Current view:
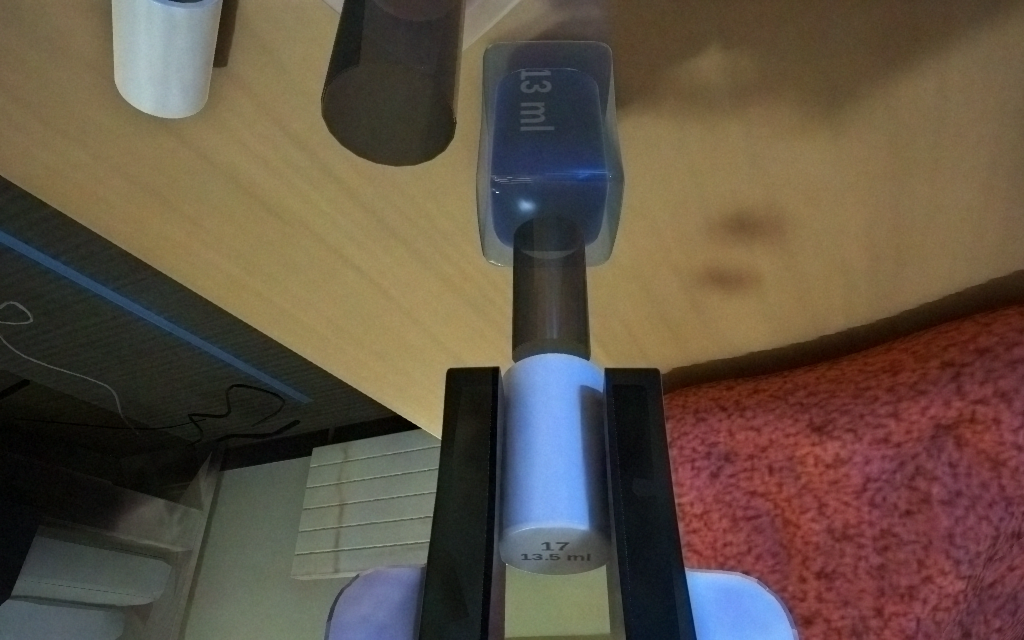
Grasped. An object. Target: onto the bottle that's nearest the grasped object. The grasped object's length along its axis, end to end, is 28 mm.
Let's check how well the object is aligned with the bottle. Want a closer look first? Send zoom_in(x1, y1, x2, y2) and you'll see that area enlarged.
zoom_in(370, 260, 720, 610)
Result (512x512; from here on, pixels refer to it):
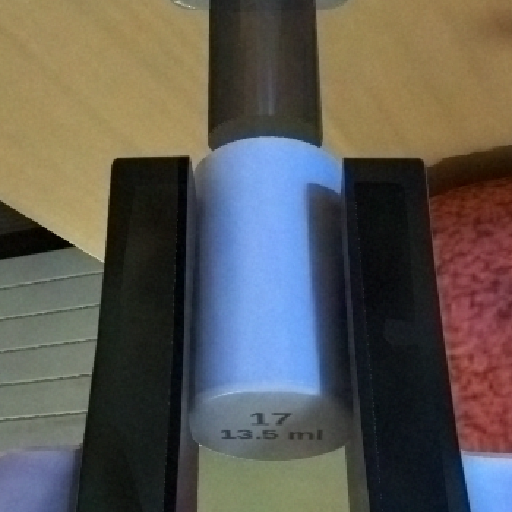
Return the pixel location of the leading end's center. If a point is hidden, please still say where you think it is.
(268, 185)
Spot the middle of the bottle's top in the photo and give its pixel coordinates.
(265, 142)
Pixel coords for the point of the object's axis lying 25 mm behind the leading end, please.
(270, 402)
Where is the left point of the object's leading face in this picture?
(190, 186)
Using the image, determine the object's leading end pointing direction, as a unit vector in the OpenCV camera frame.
[0.03, -0.73, 0.69]
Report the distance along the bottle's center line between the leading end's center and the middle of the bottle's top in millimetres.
5.6 mm
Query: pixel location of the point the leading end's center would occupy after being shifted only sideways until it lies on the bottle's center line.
(266, 186)
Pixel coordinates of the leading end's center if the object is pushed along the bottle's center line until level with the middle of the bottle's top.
(267, 141)
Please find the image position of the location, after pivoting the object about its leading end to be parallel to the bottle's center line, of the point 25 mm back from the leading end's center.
(273, 421)
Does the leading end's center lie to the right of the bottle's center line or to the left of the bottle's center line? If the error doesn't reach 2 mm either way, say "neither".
neither
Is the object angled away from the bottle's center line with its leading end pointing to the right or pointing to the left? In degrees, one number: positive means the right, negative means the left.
1
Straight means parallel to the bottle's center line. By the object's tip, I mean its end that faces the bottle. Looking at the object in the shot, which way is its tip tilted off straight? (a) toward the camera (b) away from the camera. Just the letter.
b
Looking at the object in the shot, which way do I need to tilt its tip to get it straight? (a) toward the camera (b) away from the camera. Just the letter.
a
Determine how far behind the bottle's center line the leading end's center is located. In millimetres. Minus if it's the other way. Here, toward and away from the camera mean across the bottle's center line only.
-0.3
